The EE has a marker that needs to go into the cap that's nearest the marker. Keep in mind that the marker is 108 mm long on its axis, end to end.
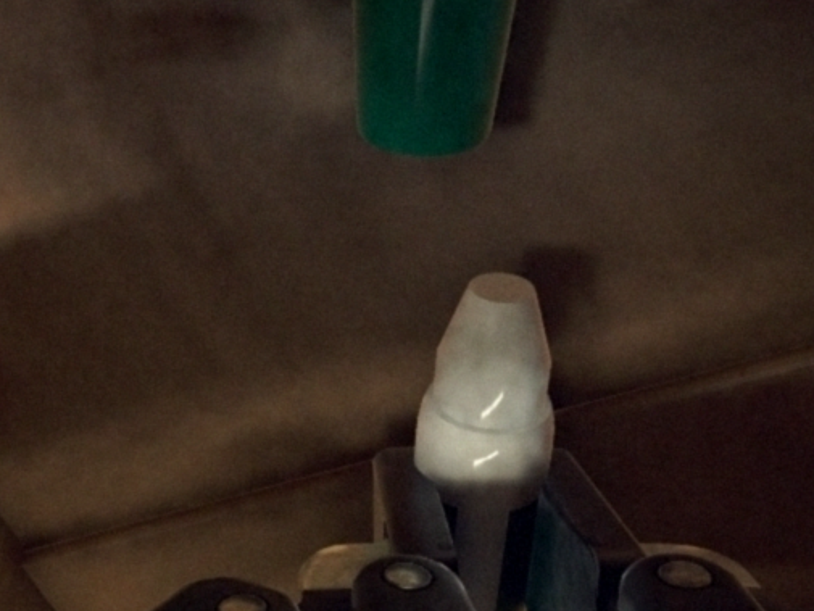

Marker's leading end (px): (501, 287)
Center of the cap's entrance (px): (423, 129)
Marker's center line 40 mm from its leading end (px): (471, 536)
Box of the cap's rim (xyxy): [363, 106, 484, 154]
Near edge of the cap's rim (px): (418, 154)
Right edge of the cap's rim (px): (484, 132)
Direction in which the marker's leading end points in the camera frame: [-0.02, -0.85, -0.53]
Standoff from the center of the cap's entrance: 17 mm
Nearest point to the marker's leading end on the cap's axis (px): (413, 251)
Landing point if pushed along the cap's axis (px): (518, 160)
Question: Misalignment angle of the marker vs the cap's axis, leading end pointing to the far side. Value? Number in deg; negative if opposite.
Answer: 3
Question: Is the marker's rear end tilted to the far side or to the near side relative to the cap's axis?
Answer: Near side
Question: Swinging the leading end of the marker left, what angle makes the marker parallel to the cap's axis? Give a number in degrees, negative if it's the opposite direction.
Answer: 0
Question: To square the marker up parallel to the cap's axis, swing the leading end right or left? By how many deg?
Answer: 0°
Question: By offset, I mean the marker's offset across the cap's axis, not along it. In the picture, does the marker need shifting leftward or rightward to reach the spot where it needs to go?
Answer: It needs shifting leftward.
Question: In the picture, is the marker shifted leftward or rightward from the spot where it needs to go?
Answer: It's shifted rightward.
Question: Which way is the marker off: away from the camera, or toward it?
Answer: toward
